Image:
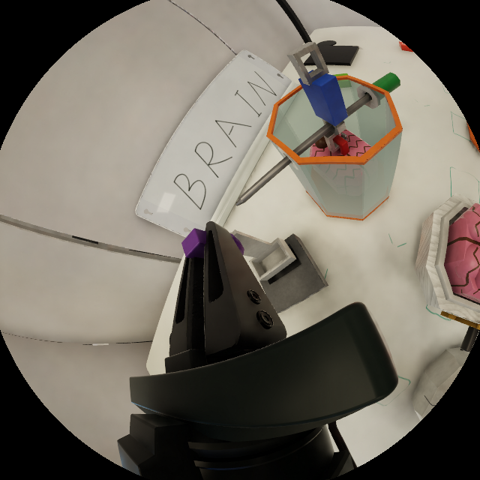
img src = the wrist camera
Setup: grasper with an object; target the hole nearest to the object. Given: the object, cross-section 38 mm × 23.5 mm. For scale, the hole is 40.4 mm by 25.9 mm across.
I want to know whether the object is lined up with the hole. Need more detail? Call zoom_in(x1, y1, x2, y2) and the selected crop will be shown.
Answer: zoom_in(150, 130, 330, 310)
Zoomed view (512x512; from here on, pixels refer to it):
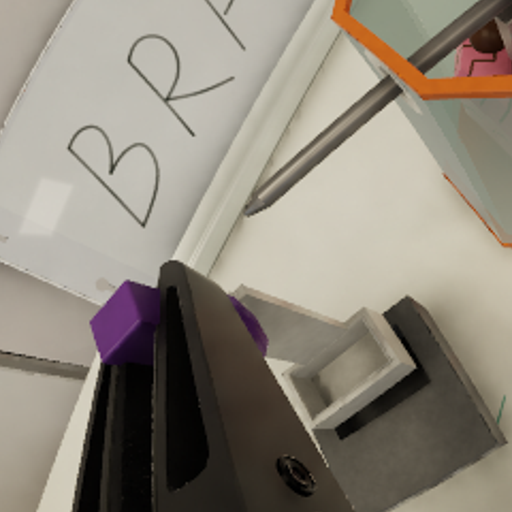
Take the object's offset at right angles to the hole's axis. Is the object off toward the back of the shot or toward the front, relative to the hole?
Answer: Toward the back
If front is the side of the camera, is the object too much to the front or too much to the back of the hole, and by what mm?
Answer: Too much to the back, 1.8 mm.
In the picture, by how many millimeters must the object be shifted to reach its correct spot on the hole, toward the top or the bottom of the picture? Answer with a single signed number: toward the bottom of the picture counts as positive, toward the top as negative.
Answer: +2.5 mm
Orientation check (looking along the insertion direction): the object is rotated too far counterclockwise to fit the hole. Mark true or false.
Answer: True
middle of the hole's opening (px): [368, 382]
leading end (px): [358, 372]
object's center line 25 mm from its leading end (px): [324, 366]
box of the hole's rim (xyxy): [311, 322, 431, 441]
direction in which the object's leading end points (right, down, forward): [0.60, 0.18, 0.78]
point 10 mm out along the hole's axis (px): [357, 379]
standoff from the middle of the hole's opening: 0.67 cm
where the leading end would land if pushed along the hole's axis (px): [365, 374]
